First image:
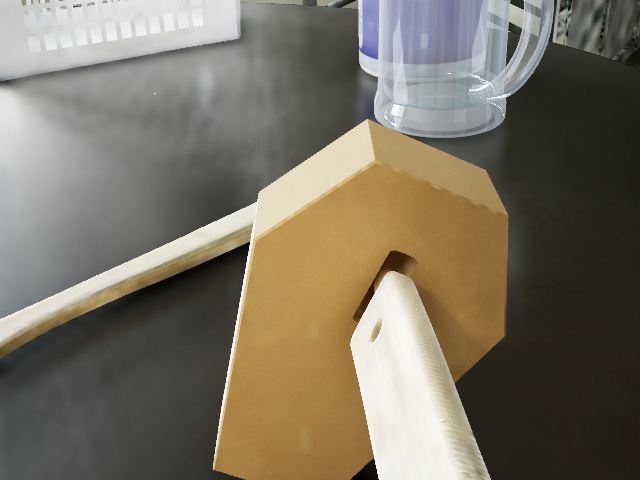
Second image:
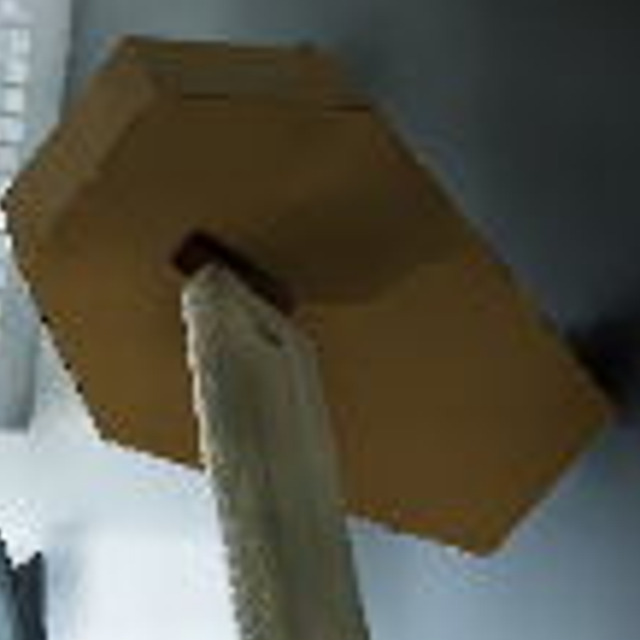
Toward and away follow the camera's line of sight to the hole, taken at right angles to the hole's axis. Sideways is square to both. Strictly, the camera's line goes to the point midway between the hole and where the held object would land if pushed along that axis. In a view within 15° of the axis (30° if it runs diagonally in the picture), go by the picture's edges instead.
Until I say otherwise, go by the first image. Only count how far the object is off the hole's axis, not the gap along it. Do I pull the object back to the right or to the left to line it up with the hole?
right
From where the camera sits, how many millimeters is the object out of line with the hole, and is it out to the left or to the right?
2.0 mm, to the left
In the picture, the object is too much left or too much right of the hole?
Too much left
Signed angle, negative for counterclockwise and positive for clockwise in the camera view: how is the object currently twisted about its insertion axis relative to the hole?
2°
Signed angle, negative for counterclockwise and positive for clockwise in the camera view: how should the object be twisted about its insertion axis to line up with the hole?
-2°
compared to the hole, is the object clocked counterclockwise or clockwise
clockwise
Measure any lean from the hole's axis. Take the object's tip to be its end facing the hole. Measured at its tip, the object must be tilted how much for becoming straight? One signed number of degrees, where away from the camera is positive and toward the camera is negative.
-11°
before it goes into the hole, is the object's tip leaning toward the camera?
no
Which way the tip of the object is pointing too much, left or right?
It points too much to the left.
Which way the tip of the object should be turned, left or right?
It should be turned to the right.
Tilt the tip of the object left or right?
Right
